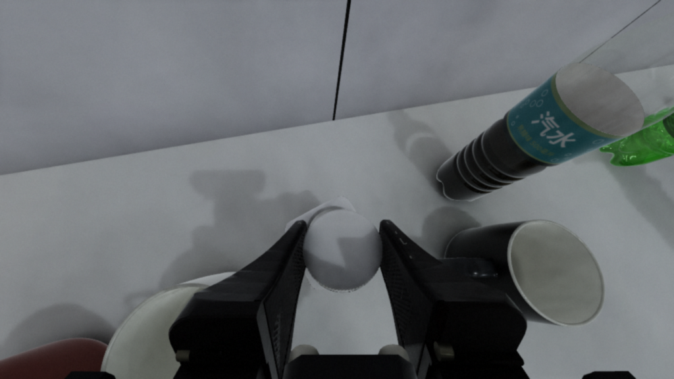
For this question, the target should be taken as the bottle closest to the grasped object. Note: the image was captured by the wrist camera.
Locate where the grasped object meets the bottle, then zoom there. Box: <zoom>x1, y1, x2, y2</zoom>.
<zoom>230, 140, 440, 350</zoom>
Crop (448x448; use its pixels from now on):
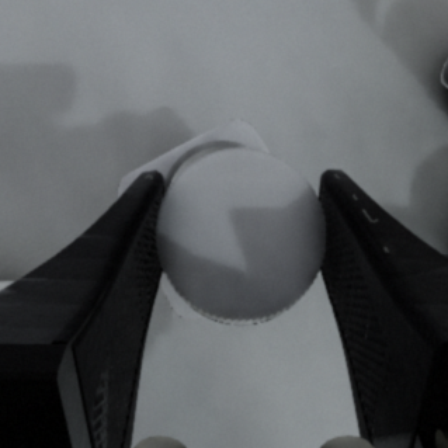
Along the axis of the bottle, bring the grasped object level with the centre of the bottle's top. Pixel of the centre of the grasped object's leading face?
(236, 242)
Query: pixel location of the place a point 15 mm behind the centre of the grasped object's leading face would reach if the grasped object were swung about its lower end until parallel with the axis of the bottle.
(247, 236)
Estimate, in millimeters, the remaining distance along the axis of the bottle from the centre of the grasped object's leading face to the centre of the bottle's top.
Hard to tell when looking along the axis: roughly 2 to 17 mm. A look from the side would settle it.
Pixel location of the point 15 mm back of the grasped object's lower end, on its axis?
(240, 227)
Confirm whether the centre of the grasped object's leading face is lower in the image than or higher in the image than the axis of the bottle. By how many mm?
lower, 12 mm
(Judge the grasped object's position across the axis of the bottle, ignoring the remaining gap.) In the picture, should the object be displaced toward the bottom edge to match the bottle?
No
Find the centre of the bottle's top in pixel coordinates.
(223, 200)
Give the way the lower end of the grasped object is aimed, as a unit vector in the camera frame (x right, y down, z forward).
[0.01, 0.47, 0.88]
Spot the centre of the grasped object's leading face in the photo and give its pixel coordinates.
(240, 240)
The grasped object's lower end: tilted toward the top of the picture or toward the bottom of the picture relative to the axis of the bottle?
down
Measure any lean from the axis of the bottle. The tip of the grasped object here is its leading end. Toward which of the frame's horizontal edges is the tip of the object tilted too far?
Toward the bottom edge
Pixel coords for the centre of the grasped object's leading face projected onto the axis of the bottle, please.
(226, 195)
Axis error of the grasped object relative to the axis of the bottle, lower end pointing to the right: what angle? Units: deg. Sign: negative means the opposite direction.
6
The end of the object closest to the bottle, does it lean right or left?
It leans right.
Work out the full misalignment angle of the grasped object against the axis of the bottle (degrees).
10°
